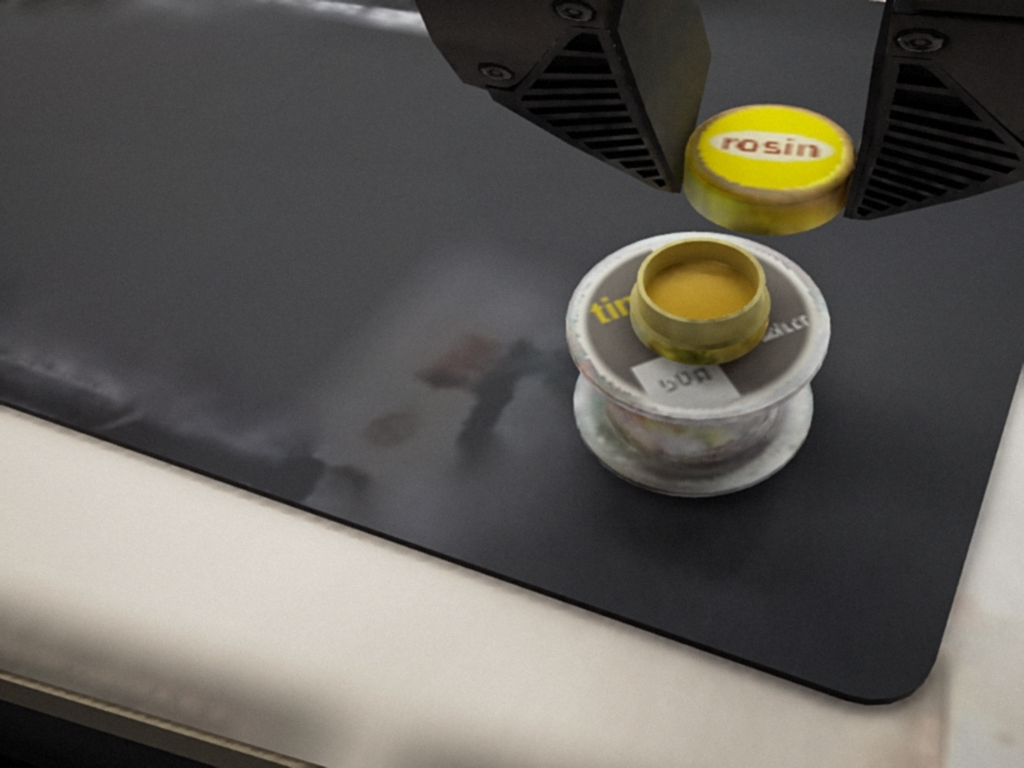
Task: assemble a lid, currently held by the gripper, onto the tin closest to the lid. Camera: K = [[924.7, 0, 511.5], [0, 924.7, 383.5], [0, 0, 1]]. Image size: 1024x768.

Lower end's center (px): x=765, y=183
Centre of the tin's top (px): x=700, y=278
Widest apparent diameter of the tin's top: 128 px
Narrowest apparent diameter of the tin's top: 86 px
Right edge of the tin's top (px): x=766, y=282
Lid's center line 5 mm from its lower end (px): x=768, y=160
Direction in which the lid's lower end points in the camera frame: [0.10, 0.66, 0.74]
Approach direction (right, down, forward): [0.11, 0.65, 0.75]
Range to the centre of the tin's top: 20.2 cm
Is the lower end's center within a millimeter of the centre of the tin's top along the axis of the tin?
No
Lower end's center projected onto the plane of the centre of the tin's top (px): x=753, y=290
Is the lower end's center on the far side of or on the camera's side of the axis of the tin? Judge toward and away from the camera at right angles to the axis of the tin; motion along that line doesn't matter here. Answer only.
Camera's side
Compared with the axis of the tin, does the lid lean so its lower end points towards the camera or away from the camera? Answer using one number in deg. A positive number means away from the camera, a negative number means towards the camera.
-0.9
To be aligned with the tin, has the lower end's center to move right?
No
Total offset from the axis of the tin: 11 mm
